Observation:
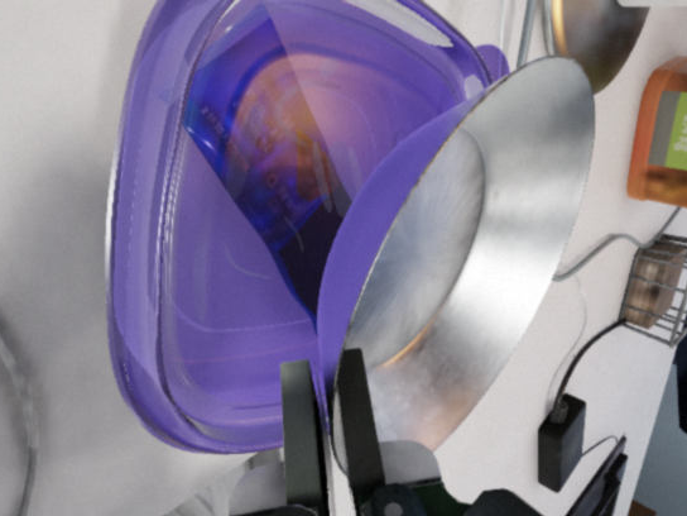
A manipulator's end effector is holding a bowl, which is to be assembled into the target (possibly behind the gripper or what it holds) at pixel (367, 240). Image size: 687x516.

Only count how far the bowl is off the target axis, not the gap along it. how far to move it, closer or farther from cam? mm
farther, 7.4 mm
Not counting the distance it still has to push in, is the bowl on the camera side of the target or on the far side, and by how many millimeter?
On the camera side, 7.4 mm.
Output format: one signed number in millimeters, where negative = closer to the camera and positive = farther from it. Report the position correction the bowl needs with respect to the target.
7.4
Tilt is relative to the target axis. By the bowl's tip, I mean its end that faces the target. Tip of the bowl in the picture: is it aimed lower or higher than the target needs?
higher
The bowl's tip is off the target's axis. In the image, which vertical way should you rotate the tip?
Down
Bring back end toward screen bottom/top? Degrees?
Toward screen top, 7°
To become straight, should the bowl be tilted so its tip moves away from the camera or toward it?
It should be tilted so its tip moves away from the camera.
